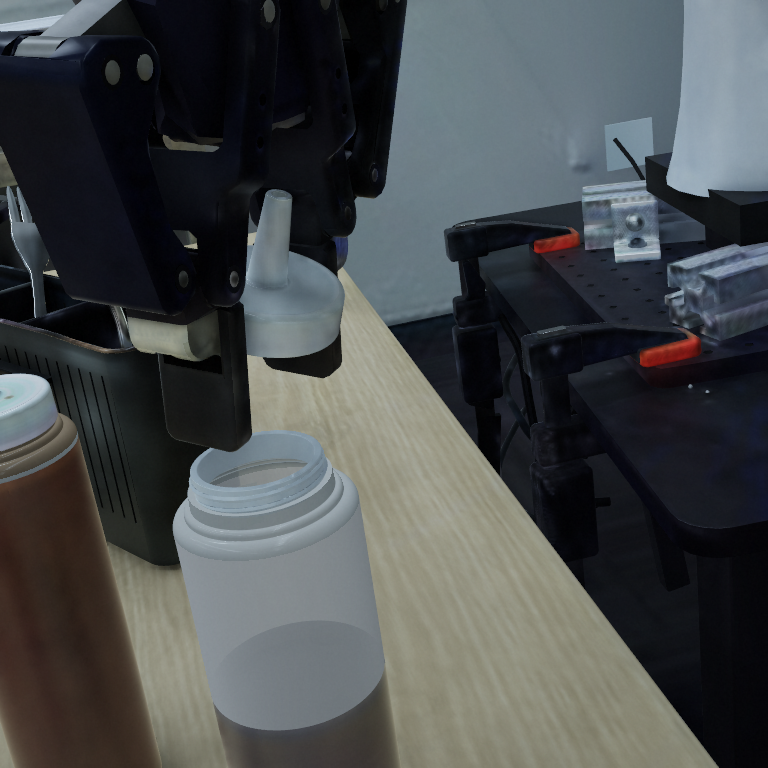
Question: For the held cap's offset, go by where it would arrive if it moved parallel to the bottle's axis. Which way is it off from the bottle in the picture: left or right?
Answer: Right

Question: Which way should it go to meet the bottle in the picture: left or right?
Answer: Left

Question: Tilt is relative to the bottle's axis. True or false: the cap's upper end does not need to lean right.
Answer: true

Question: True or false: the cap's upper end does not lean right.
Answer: false

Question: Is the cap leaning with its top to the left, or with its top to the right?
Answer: Top to the right

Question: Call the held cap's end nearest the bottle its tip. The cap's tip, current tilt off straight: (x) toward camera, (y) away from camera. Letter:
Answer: y

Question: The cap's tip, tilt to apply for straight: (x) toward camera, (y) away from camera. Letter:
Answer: x

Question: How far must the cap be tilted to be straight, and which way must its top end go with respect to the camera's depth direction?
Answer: 12 degrees, top end away from the camera

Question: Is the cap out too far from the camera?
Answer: Yes

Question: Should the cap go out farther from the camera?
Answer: No

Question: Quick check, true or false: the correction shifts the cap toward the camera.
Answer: True
